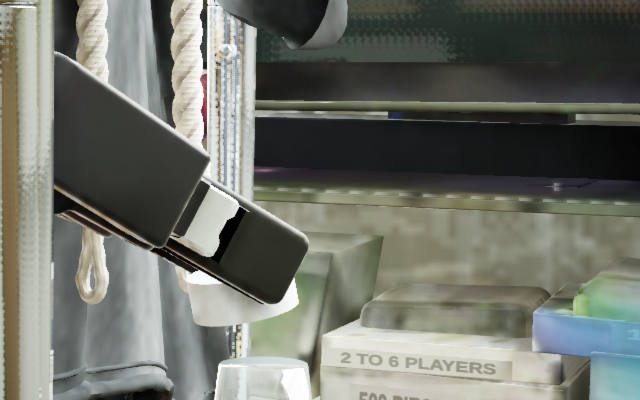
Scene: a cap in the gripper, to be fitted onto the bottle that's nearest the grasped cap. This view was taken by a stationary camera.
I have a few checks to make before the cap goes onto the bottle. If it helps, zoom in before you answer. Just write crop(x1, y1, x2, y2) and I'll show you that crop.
crop(130, 150, 380, 400)
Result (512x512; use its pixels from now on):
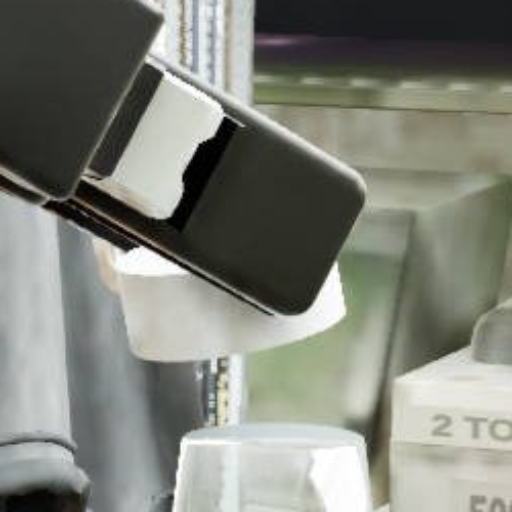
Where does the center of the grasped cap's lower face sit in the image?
x=238, y=330
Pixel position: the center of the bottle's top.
x=273, y=438
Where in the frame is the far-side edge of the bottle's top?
x=272, y=422
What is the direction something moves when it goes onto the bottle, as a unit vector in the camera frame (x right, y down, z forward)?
[-0.01, 1.00, 0.10]
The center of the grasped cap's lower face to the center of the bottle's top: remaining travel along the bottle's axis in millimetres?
15.3 mm
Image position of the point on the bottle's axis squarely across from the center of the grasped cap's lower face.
x=274, y=327
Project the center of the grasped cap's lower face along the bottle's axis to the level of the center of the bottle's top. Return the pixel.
x=237, y=441
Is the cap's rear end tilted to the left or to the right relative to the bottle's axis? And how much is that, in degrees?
11 degrees left
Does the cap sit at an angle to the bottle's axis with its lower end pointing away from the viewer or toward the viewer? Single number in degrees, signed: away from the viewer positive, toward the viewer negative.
+4
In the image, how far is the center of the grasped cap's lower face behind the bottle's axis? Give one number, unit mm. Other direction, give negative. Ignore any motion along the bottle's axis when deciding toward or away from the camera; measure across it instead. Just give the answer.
-2.1
